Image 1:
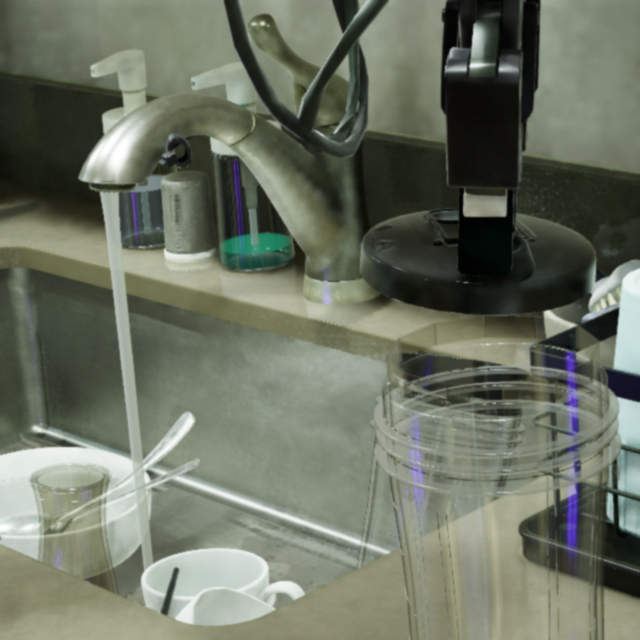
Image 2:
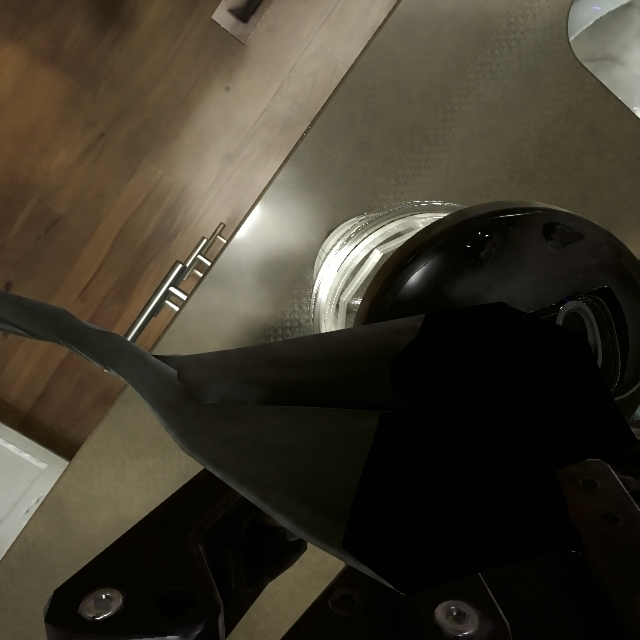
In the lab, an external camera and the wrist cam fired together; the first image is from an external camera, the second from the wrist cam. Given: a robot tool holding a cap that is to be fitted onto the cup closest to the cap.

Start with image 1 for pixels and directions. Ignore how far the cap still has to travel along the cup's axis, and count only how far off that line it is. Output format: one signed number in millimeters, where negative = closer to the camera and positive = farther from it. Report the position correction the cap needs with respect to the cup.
-5

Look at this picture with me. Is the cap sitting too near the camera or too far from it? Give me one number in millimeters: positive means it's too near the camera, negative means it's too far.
-5 mm

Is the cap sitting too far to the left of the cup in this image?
Yes

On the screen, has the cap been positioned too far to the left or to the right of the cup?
It has been positioned too far to the left.

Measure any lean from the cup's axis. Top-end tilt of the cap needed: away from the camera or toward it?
The top end needs tilting 2.1° away from the camera.

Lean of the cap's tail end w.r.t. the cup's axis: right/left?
right

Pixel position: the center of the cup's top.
x=492, y=348

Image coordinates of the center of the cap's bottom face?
x=476, y=274

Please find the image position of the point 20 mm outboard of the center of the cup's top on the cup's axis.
x=490, y=303

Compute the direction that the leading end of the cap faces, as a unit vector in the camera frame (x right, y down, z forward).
[-0.03, 0.93, 0.36]

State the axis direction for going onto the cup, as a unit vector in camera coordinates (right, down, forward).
[0.07, 0.95, 0.32]

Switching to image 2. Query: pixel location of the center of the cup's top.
x=450, y=340

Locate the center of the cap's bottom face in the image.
x=495, y=348

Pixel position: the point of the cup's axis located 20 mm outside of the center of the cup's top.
x=468, y=355

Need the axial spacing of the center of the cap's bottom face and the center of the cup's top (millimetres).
31 mm

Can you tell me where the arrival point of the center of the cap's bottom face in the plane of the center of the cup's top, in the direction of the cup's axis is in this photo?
x=463, y=326

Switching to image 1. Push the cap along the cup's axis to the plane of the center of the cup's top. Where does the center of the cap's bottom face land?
x=480, y=345
